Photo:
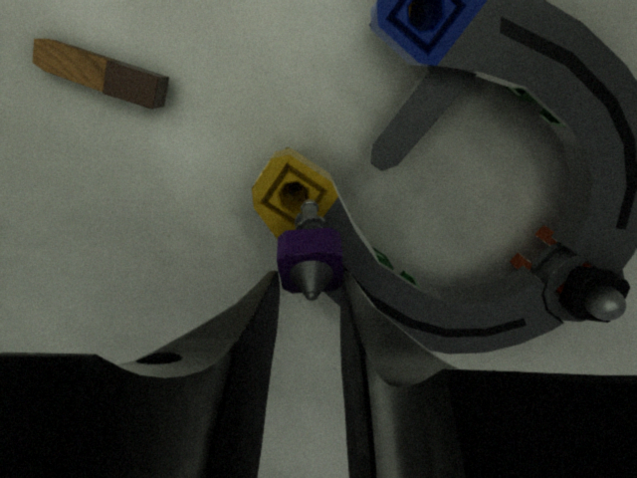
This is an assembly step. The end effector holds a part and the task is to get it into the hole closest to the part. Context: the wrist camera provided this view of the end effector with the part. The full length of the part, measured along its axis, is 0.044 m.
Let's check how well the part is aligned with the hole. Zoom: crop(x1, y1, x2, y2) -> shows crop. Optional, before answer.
crop(240, 150, 360, 270)
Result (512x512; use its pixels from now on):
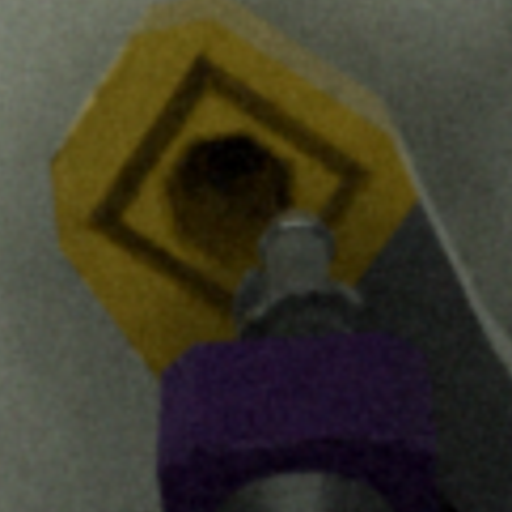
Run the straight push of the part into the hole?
Not yet. Swing the part's rear end 3 degrees to the left and 26 degrees nearer to the camera, pivoting on its leading end. Move the part 6.3 mm to the left. Then guide it straight in.
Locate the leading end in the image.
(296, 228)
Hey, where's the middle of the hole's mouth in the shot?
(230, 200)
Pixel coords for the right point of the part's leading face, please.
(330, 229)
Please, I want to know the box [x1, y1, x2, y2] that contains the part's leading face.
[261, 202, 330, 253]
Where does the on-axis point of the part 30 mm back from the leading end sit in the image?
(302, 488)
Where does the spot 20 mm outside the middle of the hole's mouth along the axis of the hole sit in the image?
(223, 263)
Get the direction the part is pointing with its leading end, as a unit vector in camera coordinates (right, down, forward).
[-0.03, -0.74, 0.67]
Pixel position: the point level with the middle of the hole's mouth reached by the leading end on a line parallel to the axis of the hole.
(296, 194)
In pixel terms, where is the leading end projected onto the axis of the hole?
(226, 234)
